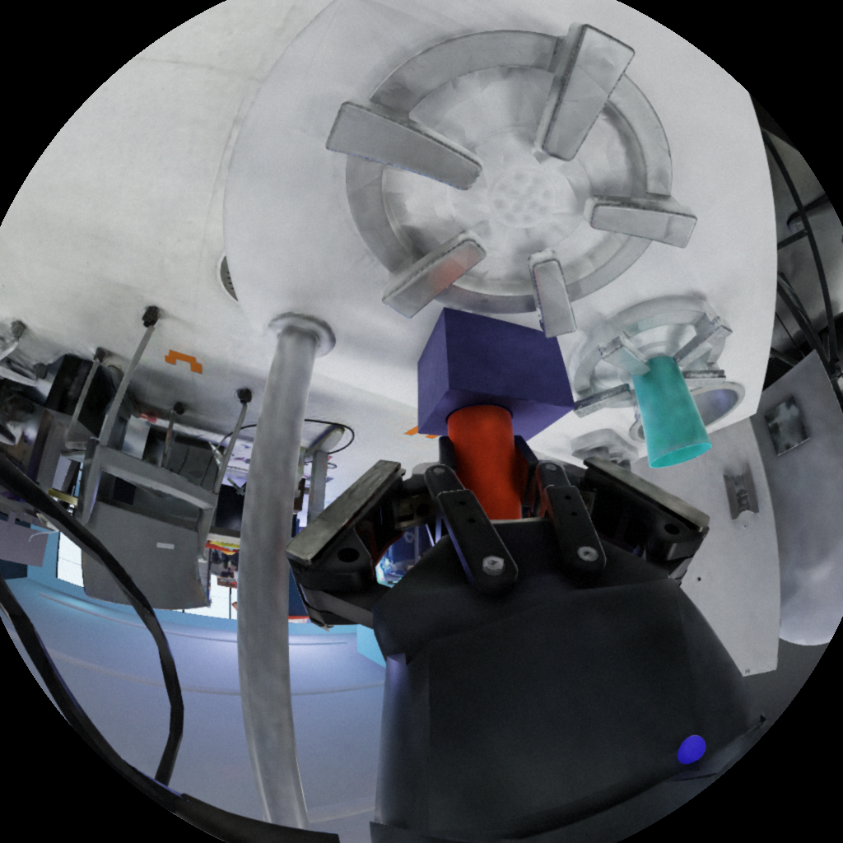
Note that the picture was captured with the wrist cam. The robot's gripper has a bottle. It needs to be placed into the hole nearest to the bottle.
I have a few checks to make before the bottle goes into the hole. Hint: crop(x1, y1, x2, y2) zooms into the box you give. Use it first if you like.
crop(410, 360, 570, 520)
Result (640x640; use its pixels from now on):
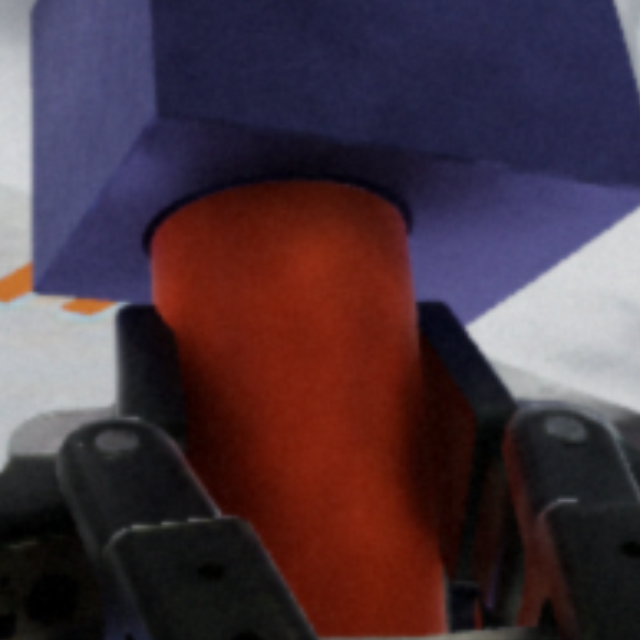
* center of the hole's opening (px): (278, 236)
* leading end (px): (278, 234)
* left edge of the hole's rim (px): (142, 249)
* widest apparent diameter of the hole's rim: 272 px
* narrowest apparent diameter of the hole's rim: 115 px
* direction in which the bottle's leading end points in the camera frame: [0.00, -0.91, 0.41]
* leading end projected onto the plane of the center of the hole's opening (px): (277, 228)
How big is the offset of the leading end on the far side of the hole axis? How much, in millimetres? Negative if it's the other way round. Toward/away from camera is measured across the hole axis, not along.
-2.7
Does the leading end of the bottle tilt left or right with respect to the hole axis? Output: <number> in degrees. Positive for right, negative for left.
0
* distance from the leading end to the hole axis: 2.7 mm
